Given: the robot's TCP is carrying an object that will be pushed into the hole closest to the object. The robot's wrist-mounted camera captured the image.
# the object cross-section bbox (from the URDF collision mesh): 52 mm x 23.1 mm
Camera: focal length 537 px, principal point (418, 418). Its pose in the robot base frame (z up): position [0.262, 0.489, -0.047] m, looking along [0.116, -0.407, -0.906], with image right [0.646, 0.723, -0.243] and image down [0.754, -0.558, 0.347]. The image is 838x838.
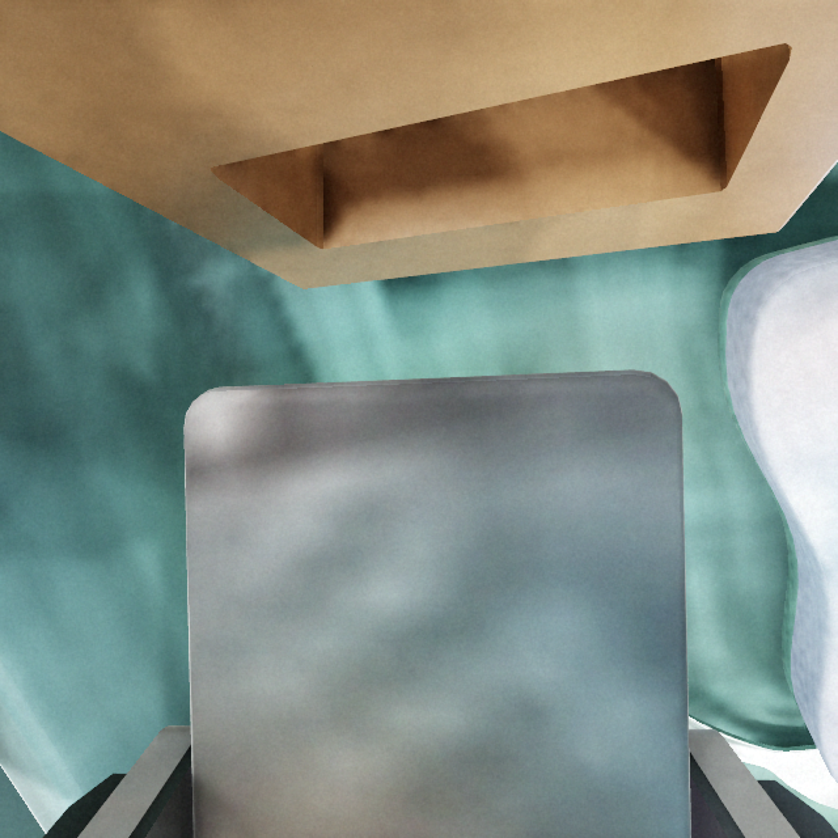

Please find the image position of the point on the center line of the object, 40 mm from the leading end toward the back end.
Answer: (434, 719)
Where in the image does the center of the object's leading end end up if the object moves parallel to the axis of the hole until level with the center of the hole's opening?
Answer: (425, 201)
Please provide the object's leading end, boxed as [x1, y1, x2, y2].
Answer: [185, 366, 673, 395]
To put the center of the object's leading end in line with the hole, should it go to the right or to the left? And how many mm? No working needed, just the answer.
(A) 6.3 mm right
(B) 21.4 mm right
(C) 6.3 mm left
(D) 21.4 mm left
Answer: A
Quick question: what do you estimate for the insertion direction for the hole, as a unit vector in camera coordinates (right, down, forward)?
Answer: [-0.01, -1.00, 0.05]
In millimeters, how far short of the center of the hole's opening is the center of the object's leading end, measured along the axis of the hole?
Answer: 22.5 mm
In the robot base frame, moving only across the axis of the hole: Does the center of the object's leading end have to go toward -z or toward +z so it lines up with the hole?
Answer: +z
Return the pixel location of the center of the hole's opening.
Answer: (478, 180)
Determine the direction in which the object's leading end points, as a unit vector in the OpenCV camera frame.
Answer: [-0.02, -1.00, 0.00]
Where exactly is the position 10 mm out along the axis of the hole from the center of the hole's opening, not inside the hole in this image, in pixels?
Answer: (480, 267)
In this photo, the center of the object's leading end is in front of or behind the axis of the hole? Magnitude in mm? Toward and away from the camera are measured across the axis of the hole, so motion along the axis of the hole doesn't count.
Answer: Behind, 4.5 mm
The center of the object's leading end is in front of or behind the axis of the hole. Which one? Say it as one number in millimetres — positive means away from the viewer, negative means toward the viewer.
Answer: +4.5
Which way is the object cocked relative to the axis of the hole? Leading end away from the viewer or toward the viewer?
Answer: Toward
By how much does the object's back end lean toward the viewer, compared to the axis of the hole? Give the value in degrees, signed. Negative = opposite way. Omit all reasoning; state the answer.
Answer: -3
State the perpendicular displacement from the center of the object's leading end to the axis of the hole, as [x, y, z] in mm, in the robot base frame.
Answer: [3.0, 6.5, 2.9]
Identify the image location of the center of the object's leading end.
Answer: (427, 384)
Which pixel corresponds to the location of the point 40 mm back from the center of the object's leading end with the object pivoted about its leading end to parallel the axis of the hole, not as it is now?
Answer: (432, 728)
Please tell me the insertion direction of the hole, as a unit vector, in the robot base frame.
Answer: [-0.76, 0.53, -0.39]
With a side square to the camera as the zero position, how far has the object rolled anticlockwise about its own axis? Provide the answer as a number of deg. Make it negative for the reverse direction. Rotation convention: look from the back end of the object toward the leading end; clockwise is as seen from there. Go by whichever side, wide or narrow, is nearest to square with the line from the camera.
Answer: +15
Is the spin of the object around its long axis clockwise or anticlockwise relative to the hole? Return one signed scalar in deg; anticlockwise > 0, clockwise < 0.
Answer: -2
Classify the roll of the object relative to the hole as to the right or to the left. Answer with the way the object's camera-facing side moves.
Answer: Right
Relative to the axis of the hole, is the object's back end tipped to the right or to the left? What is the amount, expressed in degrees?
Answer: 0°
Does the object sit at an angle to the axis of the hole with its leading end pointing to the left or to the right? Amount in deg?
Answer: 0°
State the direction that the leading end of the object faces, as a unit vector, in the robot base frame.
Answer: [-0.77, 0.54, -0.35]
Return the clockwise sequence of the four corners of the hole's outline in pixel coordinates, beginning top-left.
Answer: (204, 168), (799, 40), (725, 190), (320, 249)
